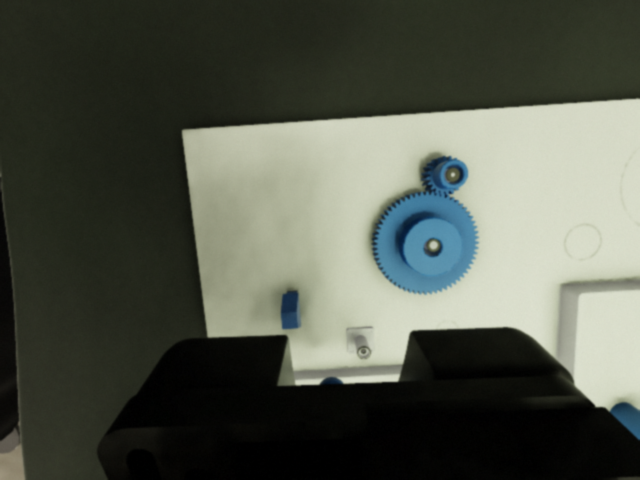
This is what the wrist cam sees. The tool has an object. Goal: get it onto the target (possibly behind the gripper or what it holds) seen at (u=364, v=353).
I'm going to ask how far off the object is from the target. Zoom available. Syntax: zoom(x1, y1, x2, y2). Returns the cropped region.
zoom(250, 310, 380, 440)
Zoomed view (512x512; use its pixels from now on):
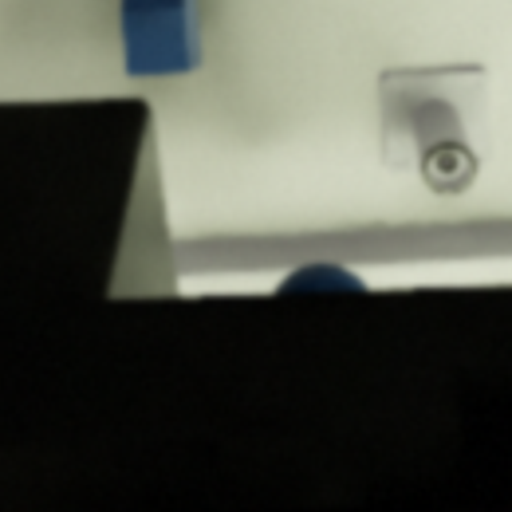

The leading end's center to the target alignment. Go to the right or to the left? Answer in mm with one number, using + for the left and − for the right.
-21

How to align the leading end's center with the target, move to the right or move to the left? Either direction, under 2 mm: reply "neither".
Right

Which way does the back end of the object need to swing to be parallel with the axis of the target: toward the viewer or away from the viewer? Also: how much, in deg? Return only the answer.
Away, 5°

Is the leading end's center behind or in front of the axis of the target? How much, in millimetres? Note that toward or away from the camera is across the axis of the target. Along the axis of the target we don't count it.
Behind, 4 mm

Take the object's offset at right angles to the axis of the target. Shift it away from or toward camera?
Toward
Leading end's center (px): [321, 315]
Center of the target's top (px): [449, 170]
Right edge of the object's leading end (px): [376, 306]
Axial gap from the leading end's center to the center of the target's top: 24 mm
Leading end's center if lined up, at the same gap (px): [476, 265]
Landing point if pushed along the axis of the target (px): [316, 213]
